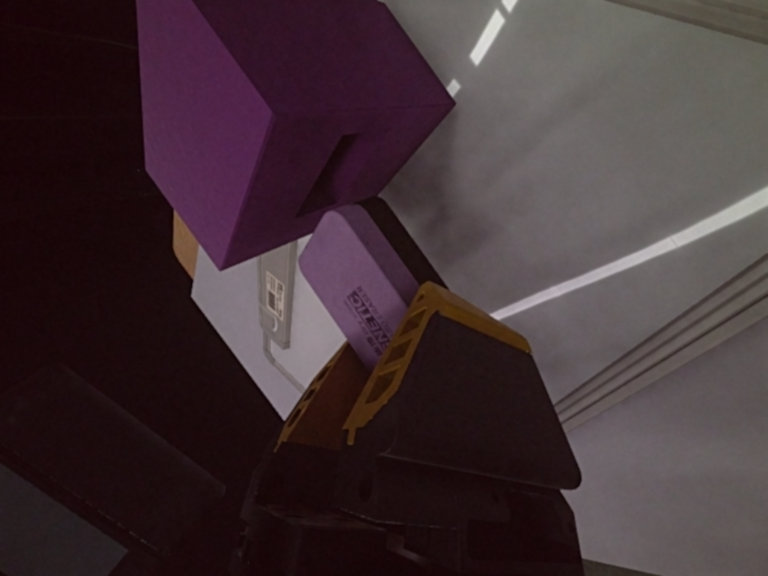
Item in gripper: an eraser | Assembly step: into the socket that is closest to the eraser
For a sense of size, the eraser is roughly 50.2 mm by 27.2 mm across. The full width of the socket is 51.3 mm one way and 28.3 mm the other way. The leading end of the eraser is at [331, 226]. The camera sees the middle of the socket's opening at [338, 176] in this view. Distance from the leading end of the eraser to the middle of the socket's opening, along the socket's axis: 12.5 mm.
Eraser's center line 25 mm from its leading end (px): [361, 269]
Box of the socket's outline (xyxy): [293, 128, 391, 219]
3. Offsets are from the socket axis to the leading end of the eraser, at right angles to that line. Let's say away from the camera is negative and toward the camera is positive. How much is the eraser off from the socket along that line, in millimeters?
-11.4 mm
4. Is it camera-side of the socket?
No.
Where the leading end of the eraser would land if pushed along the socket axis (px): [316, 205]
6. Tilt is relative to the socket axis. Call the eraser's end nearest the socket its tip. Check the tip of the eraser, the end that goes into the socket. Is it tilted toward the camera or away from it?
Away from it
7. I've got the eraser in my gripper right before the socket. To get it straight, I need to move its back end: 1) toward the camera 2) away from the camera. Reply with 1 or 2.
2
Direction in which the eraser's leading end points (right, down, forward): [-0.58, -0.81, 0.06]
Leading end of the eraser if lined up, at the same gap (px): [355, 200]
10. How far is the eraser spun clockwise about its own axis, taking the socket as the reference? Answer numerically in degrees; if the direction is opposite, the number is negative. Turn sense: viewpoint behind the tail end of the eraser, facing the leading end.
-1
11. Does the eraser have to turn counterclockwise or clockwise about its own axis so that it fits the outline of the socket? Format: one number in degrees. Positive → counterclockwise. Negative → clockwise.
-1
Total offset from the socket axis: 19.5 mm
